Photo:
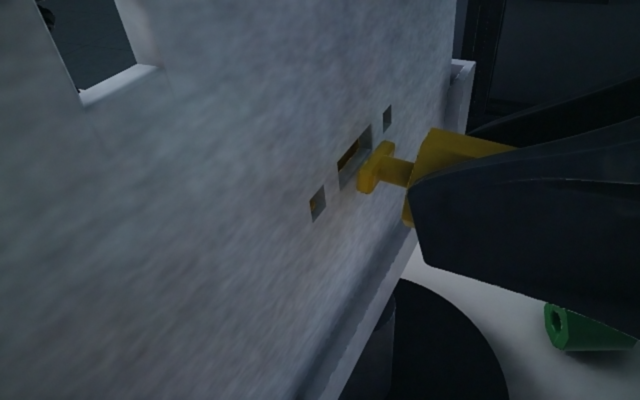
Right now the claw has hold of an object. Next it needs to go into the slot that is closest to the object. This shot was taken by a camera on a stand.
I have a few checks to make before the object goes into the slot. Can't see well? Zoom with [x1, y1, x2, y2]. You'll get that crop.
[310, 100, 450, 240]
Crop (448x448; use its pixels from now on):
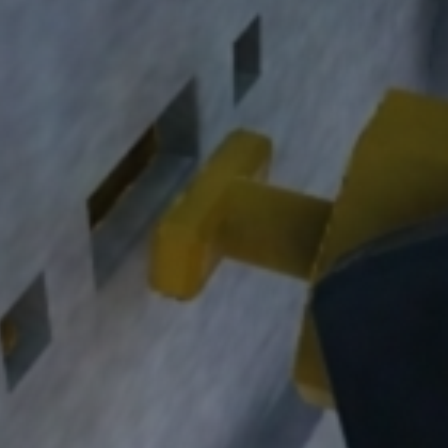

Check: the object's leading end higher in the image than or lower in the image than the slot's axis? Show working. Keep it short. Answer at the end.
Leading end at (188, 204), slot at (149, 179)
Gap along the axis ≈ 4.9 mm
Pushed straight in, it lands at (136, 194)
Its miss has a component of 16.9 px down in the image
Scale that way ≈ 11.46 px/mm
Offset = 16.9 / 11.46 = 1.5 mm
So: lower

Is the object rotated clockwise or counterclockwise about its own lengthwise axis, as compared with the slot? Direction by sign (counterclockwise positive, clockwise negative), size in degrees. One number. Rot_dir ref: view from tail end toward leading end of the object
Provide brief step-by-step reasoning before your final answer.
Across its leading end, its midline runs from (183, 239) to (193, 169)
Matched to the slot, that would run from (185, 237) to (191, 171)
So it's rolled about 6° clockwise
So: -6

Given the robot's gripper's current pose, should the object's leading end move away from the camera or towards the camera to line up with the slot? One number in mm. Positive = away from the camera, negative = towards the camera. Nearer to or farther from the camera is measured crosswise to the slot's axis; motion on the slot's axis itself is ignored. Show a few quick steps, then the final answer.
Leading end at (188, 204), slot at (149, 179)
Gap along the axis ≈ 4.9 mm
Pushed straight in, it lands at (136, 194)
Its miss has a component of 10.1 px towards the camera
Scale that way ≈ 4.34 px/mm
Offset = 10.1 / 4.34 = 2.3 mm
So: 2.3

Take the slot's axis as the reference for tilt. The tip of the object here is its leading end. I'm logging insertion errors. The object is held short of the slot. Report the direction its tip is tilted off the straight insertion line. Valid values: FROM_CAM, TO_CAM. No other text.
TO_CAM

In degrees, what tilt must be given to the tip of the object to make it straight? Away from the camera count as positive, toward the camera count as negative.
+7°

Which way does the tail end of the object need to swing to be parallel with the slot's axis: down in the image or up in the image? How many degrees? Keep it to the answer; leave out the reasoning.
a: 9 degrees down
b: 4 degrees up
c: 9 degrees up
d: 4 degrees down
b

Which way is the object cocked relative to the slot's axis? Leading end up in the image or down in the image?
up

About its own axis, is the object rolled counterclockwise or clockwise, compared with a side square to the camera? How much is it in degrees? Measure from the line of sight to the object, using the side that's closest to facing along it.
counterclockwise, 31 degrees

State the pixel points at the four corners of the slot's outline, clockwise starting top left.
(196, 78), (199, 160), (99, 288), (91, 202)

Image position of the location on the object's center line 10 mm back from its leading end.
(301, 236)

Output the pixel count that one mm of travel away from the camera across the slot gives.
4.3

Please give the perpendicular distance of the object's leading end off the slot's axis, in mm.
2.8 mm
